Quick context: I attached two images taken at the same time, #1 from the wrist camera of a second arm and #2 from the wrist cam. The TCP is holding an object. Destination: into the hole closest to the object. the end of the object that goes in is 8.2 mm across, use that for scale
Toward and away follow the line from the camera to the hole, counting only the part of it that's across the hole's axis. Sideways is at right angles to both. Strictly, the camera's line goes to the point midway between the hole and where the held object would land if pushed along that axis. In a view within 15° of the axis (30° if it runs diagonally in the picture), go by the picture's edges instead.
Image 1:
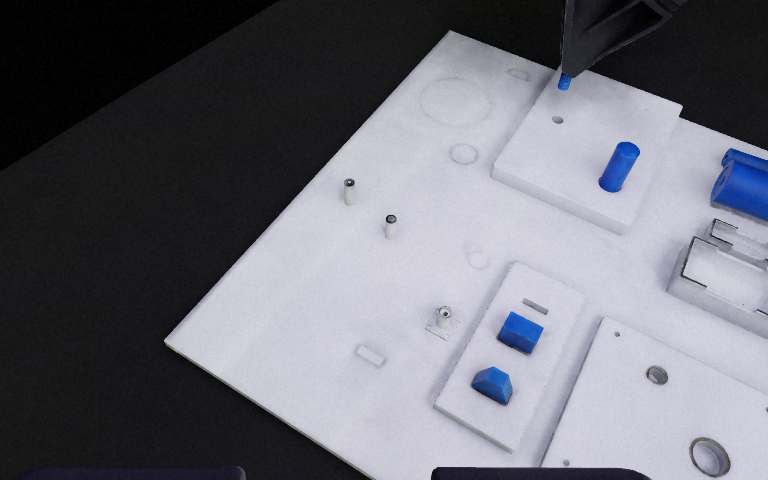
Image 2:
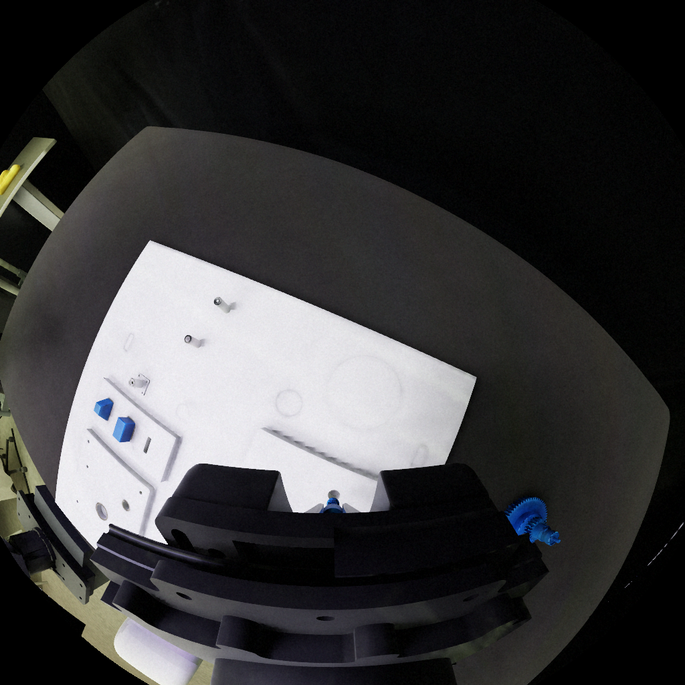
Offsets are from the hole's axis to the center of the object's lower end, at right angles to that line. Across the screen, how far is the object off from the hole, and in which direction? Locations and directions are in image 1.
4.8 mm to the left
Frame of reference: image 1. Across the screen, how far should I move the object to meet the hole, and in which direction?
4.8 mm to the right
